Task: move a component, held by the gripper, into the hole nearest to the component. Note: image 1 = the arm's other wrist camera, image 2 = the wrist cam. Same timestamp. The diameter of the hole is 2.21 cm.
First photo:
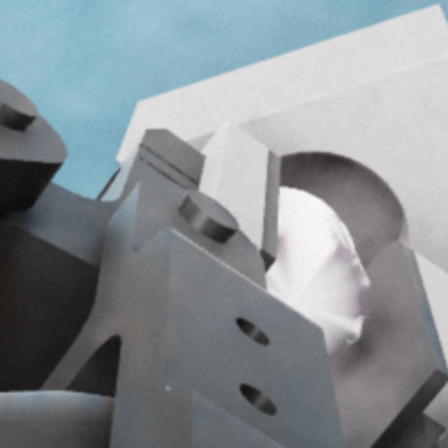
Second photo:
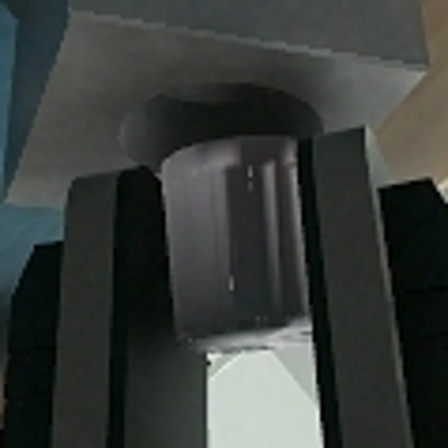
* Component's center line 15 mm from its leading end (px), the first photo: (291, 295)
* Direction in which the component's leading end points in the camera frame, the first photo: [-0.07, -0.21, 0.97]
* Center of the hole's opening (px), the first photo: (312, 244)
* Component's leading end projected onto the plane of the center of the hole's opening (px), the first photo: (277, 246)
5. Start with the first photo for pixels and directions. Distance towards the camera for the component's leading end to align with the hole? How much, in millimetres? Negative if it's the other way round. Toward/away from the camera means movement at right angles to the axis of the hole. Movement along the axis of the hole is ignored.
+0.3
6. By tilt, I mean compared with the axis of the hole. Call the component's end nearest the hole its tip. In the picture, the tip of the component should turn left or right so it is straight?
right
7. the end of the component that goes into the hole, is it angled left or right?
left
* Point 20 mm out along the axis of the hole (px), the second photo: (227, 313)
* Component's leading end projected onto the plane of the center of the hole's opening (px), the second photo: (241, 120)
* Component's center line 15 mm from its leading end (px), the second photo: (255, 309)
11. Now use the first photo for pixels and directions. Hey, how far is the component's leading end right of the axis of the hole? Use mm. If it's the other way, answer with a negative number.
-4.0
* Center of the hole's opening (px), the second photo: (222, 136)
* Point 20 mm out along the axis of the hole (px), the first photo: (314, 310)
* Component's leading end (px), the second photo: (243, 163)
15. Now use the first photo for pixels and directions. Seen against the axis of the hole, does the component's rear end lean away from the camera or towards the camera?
Towards
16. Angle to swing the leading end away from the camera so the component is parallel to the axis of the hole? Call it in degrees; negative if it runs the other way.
-8
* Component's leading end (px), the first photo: (277, 262)
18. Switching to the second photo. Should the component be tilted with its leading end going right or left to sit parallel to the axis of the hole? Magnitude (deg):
Right, 2°
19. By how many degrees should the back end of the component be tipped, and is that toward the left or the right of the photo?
2°, toward the left.
